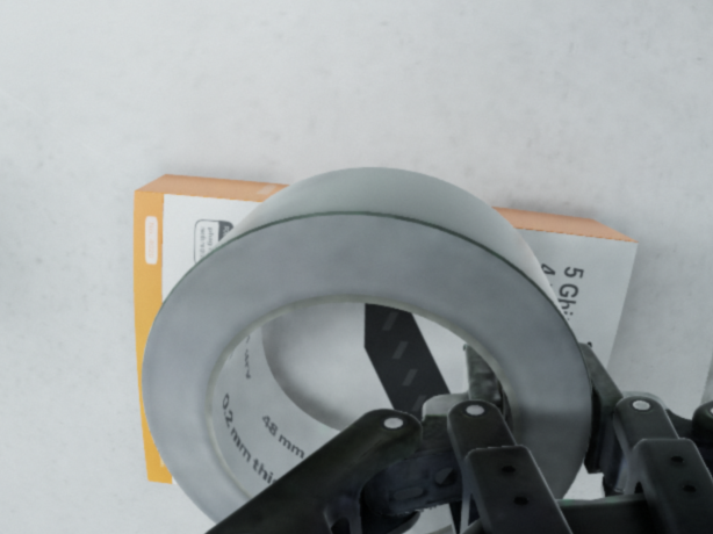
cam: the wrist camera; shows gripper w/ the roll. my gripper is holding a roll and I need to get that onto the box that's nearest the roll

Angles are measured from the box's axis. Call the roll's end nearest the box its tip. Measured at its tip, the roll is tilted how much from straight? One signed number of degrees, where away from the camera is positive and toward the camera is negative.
-2°

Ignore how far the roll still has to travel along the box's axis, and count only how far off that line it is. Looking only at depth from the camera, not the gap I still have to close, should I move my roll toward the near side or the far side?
Toward the far side.

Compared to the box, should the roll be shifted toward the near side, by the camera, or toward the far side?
Toward the far side, 25 mm.

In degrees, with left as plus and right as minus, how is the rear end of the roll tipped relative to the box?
+11°

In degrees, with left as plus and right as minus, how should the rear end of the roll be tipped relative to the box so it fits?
-11°

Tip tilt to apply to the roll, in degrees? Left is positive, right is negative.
+11°
